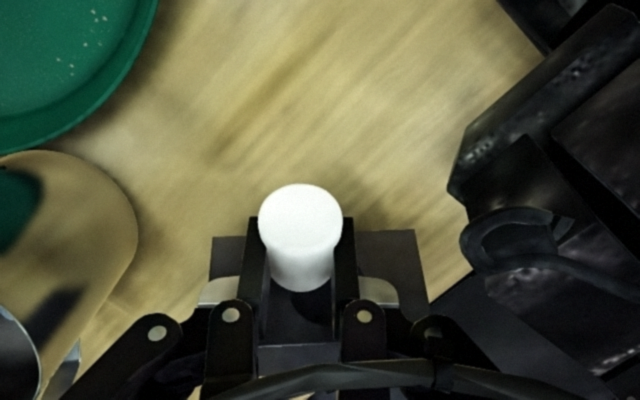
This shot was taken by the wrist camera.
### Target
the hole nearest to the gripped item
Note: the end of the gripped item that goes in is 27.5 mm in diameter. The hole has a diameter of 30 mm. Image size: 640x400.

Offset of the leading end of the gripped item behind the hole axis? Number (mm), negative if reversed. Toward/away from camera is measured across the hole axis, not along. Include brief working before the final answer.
Leading end at (301, 261), hole at (327, 286)
Gap along the axis ≈ 4.3 mm
Pushed straight in, it lands at (301, 266)
Its miss has a component of 20.5 px away from the viewer
Scale that way ≈ 2.39 px/mm
Offset = 20.5 / 2.39 = 8.6 mm
Answer: 8.6

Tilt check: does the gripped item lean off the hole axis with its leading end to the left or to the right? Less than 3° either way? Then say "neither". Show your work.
Leading end at (301, 261)
30 mm back along its center line: (300, 219)
If it were straight, that would be at (299, 219)
The difference has a component of 0.6 px to the right
At about 3.05 px/mm, that's 0.6 / 3.05 = 0.2 mm
Its rear end leans asin(0.2 / 30) = 0° that way
Answer: neither

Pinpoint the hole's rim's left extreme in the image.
(287, 286)

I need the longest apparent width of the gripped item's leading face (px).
69

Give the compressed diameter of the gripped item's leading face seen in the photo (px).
62

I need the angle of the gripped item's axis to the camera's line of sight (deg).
27

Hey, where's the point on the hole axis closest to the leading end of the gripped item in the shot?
(327, 282)
